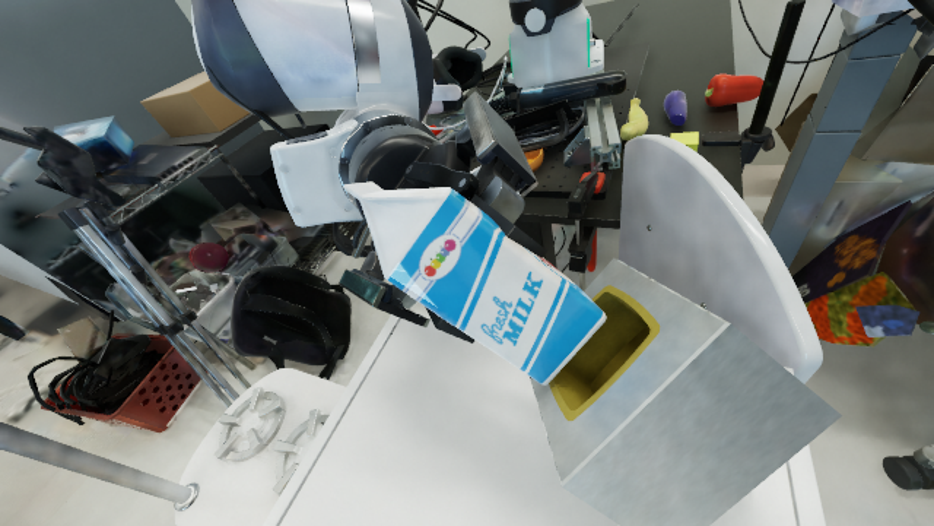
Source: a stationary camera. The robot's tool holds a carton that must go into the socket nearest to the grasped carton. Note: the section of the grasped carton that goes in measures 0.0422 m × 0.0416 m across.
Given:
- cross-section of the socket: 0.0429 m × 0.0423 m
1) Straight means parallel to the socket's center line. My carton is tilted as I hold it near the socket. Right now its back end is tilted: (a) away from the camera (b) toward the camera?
b
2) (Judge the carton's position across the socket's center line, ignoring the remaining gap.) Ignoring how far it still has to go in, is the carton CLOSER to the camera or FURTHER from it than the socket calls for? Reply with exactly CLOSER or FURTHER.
FURTHER
